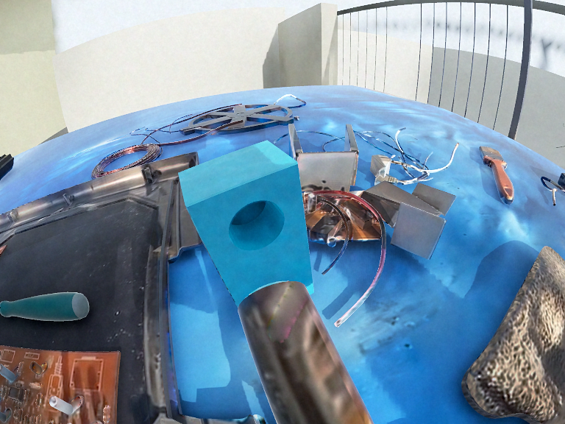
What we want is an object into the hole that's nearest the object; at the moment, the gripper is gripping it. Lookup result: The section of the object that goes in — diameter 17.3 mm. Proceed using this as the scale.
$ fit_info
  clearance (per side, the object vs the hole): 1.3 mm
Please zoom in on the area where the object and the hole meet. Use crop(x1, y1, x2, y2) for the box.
crop(80, 94, 410, 424)
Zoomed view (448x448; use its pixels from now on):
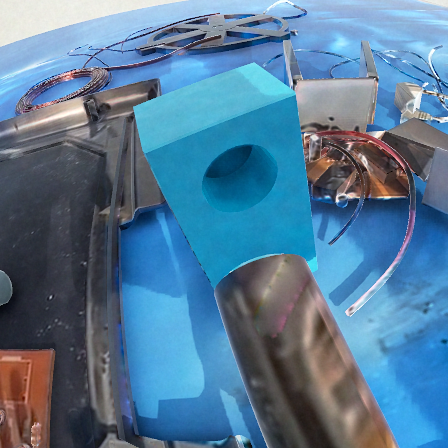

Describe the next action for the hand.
Swing the object's back end 8° right and 9° towards the camera, pivoting on its leading end. Shift the object 7 mm right and 4 mm away from the camera. Then push it straight in.

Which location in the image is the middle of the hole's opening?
(241, 180)

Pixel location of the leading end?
(258, 274)

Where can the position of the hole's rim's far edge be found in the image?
(254, 205)

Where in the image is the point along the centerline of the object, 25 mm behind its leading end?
(314, 406)

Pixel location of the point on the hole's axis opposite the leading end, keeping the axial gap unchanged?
(297, 264)

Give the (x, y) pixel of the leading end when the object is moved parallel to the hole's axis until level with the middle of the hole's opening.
(210, 183)

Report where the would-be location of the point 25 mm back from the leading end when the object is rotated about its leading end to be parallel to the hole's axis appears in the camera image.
(331, 395)

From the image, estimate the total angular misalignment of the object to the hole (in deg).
12°
